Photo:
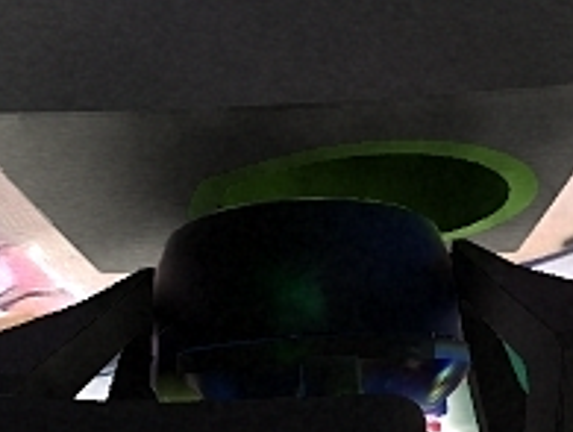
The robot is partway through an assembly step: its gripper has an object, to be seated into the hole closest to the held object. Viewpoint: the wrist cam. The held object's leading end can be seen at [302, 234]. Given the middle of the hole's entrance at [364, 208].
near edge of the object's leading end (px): [294, 193]
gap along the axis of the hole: 7.3 mm
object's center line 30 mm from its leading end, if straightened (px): [310, 374]
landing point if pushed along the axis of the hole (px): [300, 201]

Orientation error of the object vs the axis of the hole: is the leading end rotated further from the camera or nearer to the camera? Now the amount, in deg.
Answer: nearer, 0.5°

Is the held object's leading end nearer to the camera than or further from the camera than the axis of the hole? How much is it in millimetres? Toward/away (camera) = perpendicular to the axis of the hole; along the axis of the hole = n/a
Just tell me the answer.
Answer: nearer, 7.7 mm

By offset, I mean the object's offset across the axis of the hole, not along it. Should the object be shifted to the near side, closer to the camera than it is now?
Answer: No
